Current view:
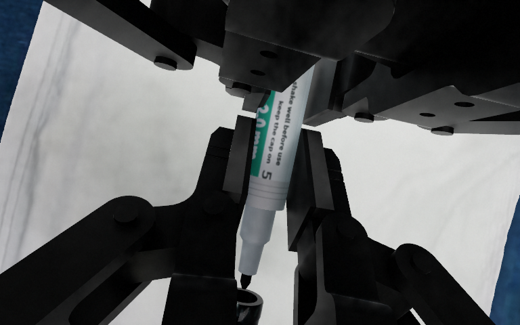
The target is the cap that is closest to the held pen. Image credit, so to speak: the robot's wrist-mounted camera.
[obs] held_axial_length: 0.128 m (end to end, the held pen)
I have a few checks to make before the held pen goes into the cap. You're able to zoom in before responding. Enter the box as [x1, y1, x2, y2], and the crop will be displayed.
[170, 205, 290, 325]
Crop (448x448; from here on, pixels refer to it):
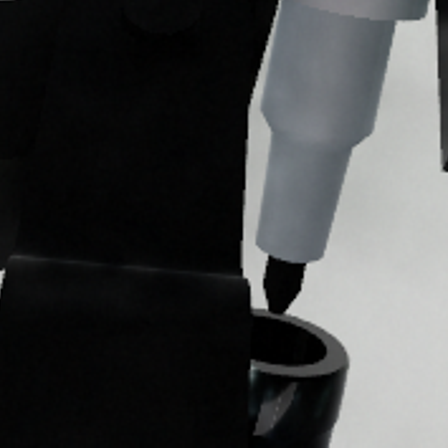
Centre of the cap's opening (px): (269, 339)
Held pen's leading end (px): (276, 312)
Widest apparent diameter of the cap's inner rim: 118 px
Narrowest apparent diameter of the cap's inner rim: 45 px
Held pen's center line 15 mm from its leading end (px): (307, 163)
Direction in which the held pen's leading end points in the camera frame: [-0.20, 0.98, 0.07]
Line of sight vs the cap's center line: 69 degrees
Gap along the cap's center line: 3.3 mm
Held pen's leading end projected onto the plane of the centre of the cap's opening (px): (269, 346)
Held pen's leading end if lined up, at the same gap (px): (276, 305)
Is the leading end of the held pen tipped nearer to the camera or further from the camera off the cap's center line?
Further
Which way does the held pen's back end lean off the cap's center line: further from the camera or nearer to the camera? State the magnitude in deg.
6 degrees nearer
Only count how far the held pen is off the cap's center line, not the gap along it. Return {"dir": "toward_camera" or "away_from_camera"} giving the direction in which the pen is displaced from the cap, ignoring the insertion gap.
{"dir": "toward_camera"}
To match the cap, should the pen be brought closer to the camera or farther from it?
Farther
